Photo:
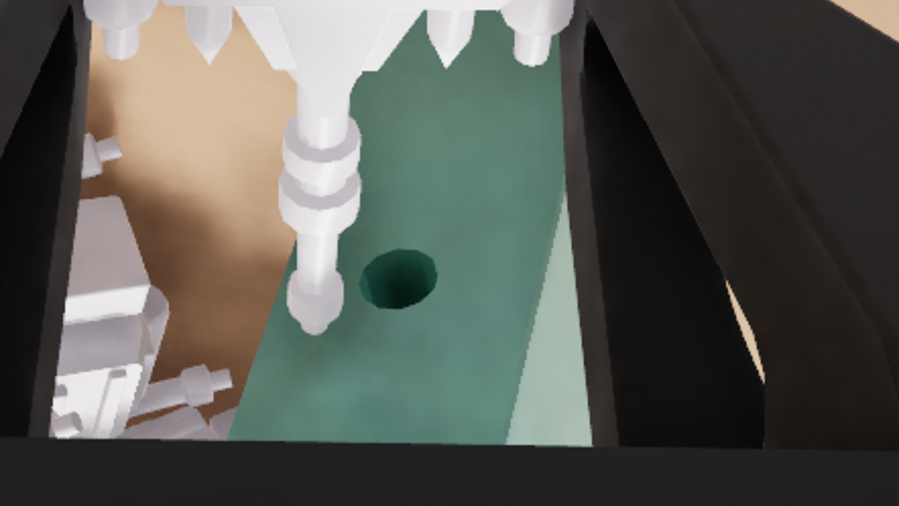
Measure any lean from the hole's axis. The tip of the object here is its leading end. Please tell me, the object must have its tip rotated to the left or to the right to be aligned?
To the right.

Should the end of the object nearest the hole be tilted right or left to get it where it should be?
right

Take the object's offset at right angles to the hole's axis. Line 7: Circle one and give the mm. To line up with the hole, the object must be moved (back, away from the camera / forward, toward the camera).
Back, away from the camera, 5.1 mm

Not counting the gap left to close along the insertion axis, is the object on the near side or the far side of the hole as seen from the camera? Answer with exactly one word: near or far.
near

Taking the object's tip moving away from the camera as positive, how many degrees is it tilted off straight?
6°

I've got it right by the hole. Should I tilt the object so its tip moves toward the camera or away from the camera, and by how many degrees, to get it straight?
Tip toward the camera, 6°

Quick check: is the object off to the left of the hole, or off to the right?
It's off to the left.

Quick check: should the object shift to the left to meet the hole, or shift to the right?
It should shift to the right.

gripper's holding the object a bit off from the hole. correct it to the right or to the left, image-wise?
to the right
